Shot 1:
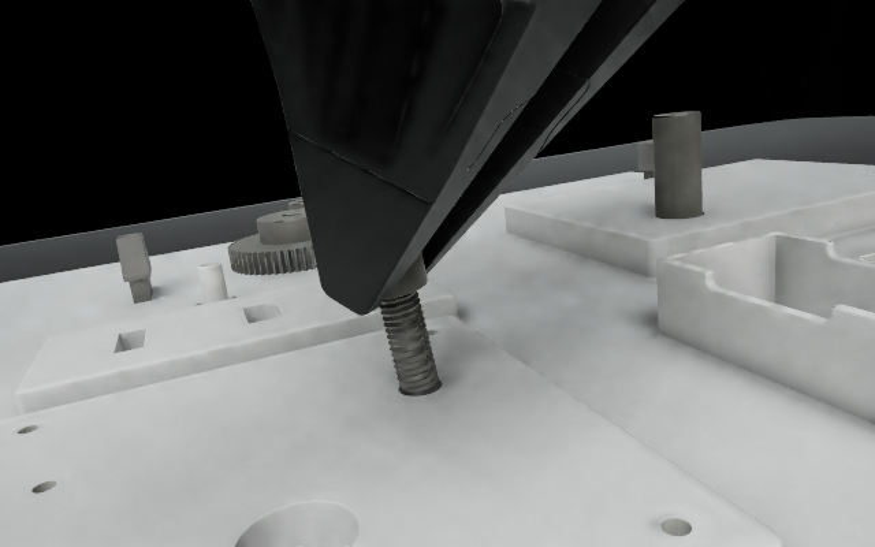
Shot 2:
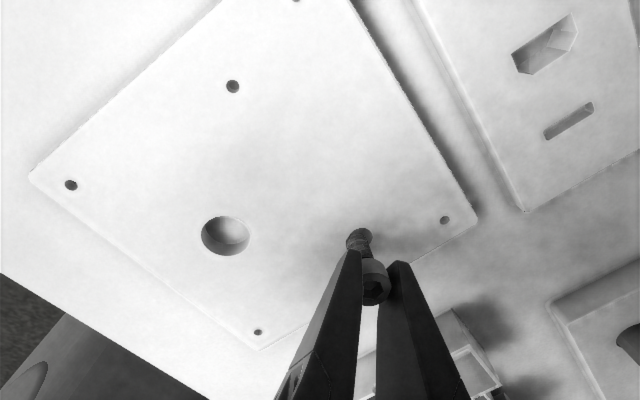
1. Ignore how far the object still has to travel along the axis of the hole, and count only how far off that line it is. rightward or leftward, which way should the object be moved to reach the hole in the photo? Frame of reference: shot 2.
rightward

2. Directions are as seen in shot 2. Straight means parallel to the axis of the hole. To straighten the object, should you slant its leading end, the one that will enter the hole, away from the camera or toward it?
toward

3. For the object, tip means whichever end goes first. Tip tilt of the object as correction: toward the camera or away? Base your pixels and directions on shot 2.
As correction, the tip should be tilted 6° toward the camera.
